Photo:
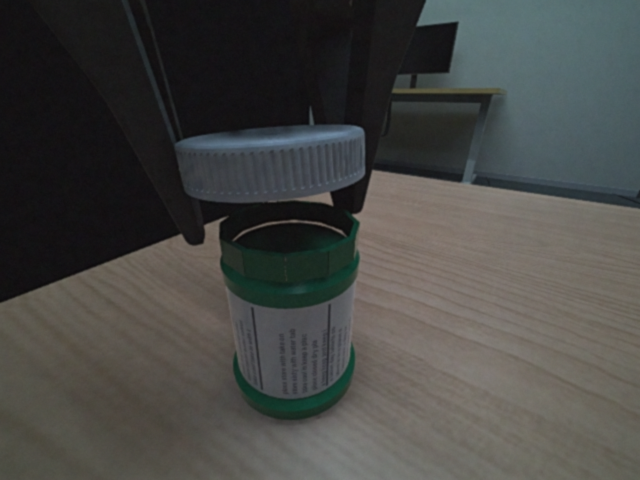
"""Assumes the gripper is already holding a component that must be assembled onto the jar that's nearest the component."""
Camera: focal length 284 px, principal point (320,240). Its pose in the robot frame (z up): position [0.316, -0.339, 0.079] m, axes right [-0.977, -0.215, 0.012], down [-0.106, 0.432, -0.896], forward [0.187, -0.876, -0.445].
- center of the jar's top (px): (290,222)
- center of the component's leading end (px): (277,174)
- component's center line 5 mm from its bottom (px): (274,153)
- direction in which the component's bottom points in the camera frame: [0.06, 0.90, 0.43]
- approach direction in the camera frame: [-0.01, 0.90, 0.44]
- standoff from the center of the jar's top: 11.9 mm
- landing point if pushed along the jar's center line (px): (280,221)

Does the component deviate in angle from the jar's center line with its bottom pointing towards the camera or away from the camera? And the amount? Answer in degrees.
towards, 1°

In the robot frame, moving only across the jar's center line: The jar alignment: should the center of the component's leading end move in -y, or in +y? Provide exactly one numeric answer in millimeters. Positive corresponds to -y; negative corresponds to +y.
0.0

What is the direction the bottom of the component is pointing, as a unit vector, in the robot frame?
[-0.07, 0.00, -1.00]

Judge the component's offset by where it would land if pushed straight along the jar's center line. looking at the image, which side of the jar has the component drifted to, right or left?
left

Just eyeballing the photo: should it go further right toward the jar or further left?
It should go further right.

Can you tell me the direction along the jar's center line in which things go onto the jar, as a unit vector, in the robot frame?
[0.00, 0.00, -1.00]

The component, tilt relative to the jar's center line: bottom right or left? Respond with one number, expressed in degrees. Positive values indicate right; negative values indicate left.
4

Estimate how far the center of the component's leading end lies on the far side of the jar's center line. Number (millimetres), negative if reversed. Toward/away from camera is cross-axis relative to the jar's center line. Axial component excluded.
1.0
